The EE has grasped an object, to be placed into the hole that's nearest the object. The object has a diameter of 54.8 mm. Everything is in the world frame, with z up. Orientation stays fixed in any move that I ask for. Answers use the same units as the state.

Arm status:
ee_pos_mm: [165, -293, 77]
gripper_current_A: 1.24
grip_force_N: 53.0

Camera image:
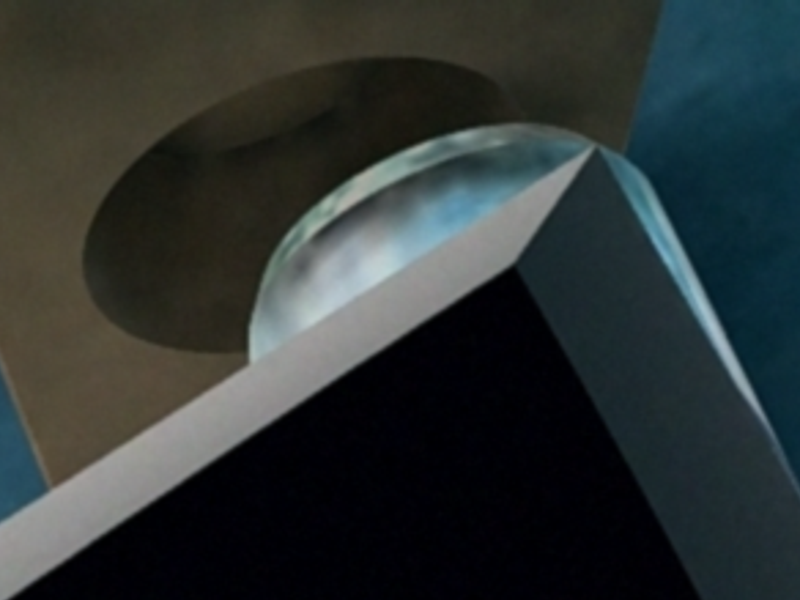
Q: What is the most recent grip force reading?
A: 53.0 N
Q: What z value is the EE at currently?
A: 77 mm
